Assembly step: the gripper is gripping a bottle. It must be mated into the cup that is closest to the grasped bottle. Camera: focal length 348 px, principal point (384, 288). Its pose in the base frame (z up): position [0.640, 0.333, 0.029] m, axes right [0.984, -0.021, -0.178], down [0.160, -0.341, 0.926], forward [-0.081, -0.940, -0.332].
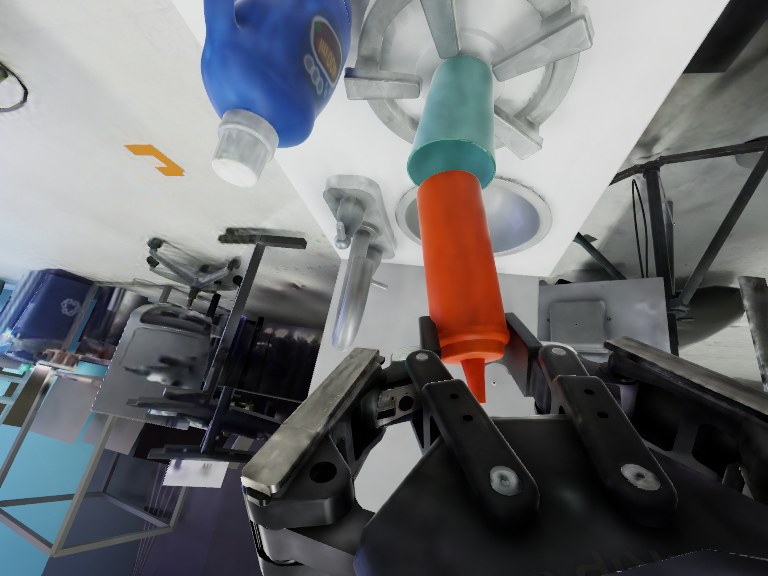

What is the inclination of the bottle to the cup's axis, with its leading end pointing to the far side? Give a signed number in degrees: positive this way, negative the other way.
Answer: 3
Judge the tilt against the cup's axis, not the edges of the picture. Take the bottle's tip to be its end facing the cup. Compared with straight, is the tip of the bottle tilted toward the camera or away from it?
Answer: The tip is tilted 3° away from the camera.
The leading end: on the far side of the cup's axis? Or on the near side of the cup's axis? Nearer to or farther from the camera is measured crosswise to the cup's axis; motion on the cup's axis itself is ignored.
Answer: far side
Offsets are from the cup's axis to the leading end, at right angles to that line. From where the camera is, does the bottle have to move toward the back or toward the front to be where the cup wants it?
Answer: front
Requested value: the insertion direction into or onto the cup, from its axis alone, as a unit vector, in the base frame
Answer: [0.00, 0.00, -1.00]
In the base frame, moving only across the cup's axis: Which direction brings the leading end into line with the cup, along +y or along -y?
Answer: +y
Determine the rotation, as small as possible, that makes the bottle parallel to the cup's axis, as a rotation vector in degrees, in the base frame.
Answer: [3, -13, 0]
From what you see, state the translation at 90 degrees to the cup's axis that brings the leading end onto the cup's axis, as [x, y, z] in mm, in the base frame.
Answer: [-0.6, 2.9, 0.0]
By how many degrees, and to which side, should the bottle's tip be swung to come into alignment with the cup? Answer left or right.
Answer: 13 degrees, right
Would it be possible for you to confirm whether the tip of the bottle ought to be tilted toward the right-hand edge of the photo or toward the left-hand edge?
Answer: It ought to be tilted toward the right-hand edge.
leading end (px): (447, 191)
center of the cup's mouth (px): (450, 171)
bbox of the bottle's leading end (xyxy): [416, 168, 480, 210]
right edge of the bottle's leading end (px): (480, 188)
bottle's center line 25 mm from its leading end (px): (453, 229)
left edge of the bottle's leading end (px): (416, 193)
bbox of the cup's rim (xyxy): [408, 139, 493, 196]
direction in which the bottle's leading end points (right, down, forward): [-0.04, -0.92, 0.40]
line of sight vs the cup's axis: 51 deg
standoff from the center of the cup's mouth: 11.0 mm
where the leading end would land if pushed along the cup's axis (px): (450, 174)
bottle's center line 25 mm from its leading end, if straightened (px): (442, 230)
